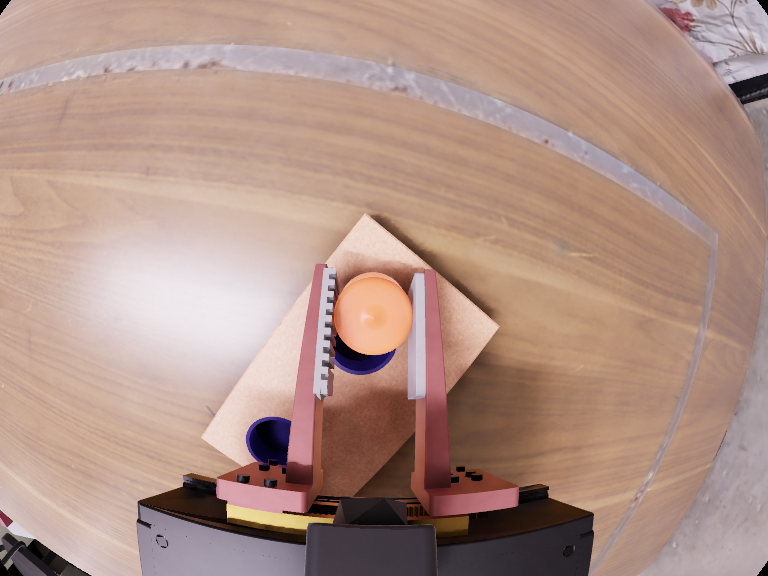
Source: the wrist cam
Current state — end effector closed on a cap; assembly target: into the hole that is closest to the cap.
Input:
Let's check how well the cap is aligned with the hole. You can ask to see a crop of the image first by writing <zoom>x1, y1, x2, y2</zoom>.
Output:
<zoom>240, 170, 490, 420</zoom>
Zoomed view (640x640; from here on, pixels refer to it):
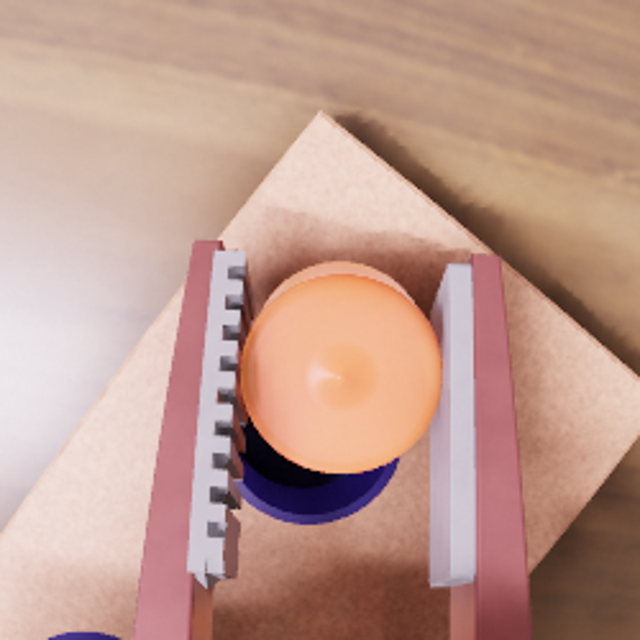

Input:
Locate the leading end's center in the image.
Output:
(340, 347)

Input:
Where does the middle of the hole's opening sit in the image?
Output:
(310, 436)

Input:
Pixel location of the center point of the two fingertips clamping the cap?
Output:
(344, 281)

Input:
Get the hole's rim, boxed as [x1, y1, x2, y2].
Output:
[227, 354, 393, 514]

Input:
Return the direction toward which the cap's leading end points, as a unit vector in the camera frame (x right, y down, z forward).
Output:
[-0.04, -0.10, 0.99]

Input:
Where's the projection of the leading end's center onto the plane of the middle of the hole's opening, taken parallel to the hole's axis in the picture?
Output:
(336, 343)

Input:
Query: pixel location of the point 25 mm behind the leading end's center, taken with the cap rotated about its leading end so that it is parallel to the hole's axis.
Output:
(360, 375)

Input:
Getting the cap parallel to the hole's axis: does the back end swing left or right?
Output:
right

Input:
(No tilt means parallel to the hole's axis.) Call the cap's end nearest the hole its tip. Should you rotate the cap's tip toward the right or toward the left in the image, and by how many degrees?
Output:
Toward the left, 5°

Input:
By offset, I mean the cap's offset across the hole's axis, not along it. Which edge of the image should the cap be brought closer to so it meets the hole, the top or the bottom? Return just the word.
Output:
bottom

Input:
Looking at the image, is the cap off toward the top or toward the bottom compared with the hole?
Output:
It's off toward the top of the image.

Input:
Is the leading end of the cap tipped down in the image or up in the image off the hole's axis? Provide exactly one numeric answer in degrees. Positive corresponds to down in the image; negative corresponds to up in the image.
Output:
-1

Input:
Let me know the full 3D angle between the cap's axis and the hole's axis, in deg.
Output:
5°
